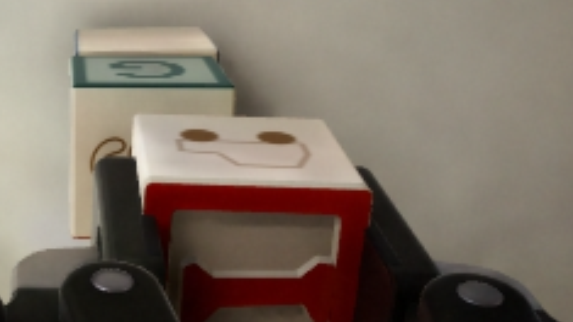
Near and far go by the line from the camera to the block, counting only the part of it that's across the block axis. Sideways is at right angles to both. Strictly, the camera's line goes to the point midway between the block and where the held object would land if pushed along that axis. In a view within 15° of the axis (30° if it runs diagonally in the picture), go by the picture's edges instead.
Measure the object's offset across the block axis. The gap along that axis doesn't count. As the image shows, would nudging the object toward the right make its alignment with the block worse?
Yes

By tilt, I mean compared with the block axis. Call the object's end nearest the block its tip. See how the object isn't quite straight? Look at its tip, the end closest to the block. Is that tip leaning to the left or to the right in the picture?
Right

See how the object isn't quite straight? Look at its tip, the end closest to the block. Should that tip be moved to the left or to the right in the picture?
Left

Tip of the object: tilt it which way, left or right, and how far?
2° to the left

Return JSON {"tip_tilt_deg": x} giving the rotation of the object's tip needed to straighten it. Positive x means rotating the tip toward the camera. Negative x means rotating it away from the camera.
{"tip_tilt_deg": -4}

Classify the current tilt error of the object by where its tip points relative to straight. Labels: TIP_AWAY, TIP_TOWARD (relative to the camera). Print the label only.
TIP_TOWARD
